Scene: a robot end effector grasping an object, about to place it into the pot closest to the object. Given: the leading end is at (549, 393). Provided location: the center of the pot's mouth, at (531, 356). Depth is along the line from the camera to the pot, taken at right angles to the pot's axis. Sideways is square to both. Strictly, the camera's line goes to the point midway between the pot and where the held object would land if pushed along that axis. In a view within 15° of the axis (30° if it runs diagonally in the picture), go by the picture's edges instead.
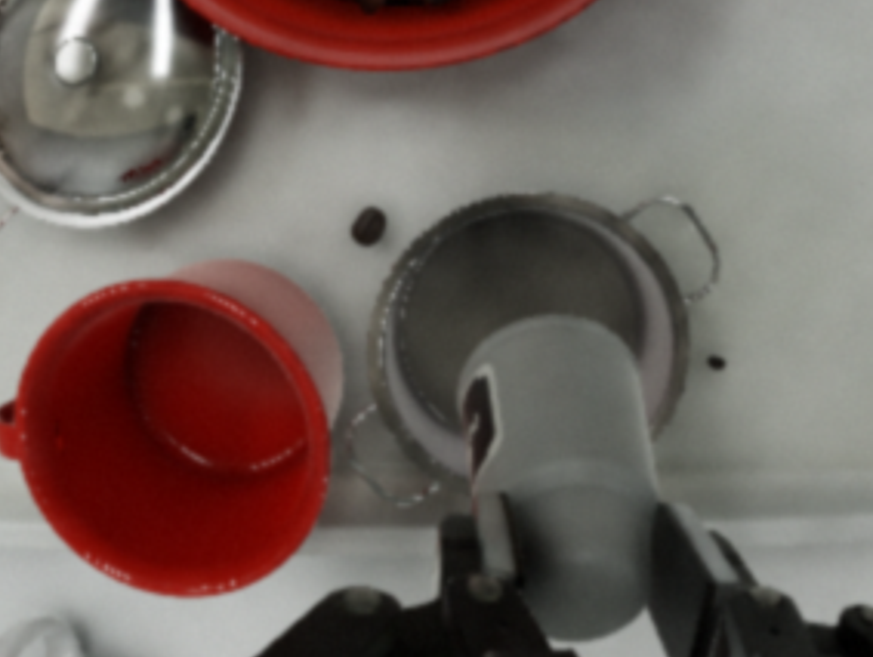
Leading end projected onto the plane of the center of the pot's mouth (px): (532, 355)

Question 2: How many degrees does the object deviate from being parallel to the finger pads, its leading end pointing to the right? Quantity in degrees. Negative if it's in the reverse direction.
0
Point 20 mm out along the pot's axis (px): (539, 374)
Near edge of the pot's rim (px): (468, 219)
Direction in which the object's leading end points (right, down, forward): [-0.01, -0.61, 0.80]
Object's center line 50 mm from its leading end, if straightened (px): (581, 465)

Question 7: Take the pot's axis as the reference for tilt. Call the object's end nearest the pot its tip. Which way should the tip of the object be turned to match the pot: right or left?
Left

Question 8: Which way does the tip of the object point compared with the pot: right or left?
Right

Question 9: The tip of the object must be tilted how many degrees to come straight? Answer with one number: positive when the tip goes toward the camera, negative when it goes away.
-17°
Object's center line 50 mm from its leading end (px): (571, 531)
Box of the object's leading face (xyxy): [457, 313, 640, 463]
